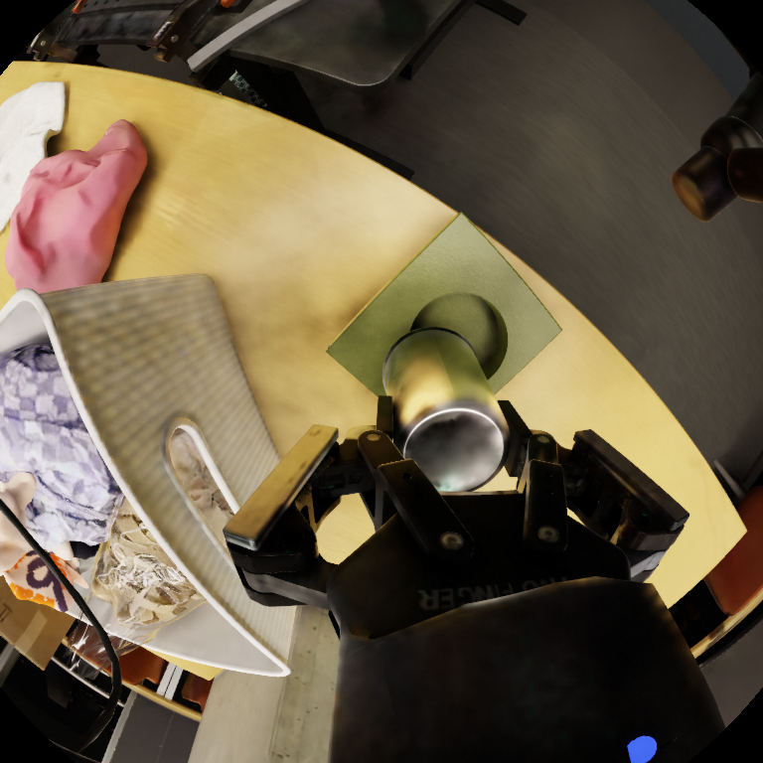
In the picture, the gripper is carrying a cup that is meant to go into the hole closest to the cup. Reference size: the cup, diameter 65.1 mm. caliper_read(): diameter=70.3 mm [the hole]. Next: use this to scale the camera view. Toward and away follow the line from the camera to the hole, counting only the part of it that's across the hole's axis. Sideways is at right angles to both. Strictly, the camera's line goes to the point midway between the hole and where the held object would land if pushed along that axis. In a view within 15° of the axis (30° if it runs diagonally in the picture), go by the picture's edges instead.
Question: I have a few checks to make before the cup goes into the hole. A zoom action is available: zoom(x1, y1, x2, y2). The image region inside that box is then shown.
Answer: zoom(320, 250, 560, 490)
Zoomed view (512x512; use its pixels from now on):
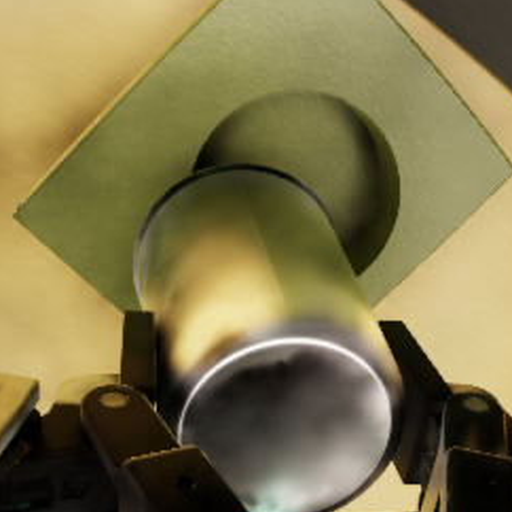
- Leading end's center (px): [238, 265]
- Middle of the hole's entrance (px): [297, 199]
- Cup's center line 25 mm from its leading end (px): [248, 299]
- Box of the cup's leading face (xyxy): [133, 163, 340, 358]
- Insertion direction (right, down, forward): [0.03, -0.37, 0.93]
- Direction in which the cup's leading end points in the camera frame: [0.03, -0.38, 0.92]
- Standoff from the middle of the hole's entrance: 13 mm
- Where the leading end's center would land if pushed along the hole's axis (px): [233, 252]
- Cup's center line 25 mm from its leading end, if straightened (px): [248, 297]
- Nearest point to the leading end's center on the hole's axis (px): [305, 210]
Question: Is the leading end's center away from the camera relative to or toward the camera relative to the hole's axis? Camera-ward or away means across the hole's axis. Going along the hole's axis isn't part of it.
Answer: Away
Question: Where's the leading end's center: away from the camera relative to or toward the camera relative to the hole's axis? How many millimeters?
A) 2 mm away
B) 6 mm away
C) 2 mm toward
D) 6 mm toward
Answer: B
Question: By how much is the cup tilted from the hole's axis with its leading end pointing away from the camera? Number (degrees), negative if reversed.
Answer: -1
